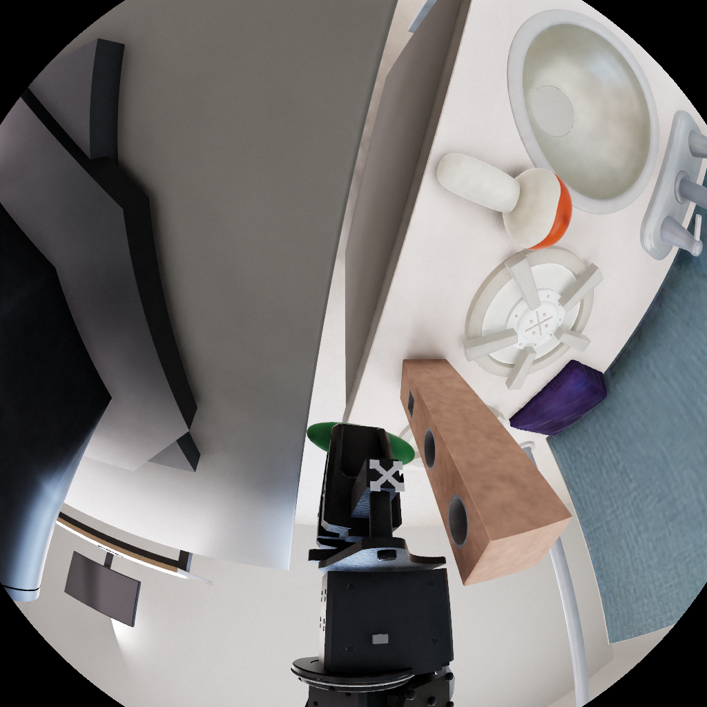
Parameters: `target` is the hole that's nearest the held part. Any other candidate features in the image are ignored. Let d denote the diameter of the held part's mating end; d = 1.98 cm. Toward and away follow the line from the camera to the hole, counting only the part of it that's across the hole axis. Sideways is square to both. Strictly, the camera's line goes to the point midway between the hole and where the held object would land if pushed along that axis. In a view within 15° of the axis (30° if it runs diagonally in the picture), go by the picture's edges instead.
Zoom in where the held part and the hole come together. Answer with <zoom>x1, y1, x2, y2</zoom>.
<zoom>300, 360, 500, 560</zoom>
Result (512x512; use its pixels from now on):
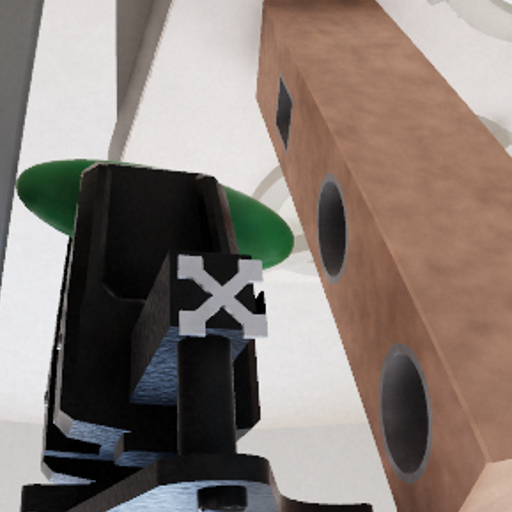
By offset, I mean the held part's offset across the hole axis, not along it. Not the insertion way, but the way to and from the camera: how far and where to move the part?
11.5 mm farther from the camera
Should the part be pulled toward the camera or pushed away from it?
pushed
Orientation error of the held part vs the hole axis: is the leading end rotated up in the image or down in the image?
Down
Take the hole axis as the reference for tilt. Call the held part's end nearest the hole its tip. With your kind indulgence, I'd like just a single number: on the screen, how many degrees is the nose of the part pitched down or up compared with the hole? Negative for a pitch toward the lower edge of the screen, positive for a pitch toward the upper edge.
-14.5°
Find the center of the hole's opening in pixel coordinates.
(331, 228)
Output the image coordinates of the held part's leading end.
(293, 246)
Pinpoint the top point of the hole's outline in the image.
(328, 180)
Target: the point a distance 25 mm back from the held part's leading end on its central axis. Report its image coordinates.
(176, 221)
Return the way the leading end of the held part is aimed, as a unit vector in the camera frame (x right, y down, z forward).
[0.97, 0.25, 0.00]
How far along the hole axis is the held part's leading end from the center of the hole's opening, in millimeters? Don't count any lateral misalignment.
11.5 mm
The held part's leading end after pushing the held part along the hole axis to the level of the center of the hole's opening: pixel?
(347, 242)
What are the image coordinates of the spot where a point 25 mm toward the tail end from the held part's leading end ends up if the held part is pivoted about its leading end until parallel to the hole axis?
(172, 251)
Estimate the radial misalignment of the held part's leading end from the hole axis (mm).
11.9
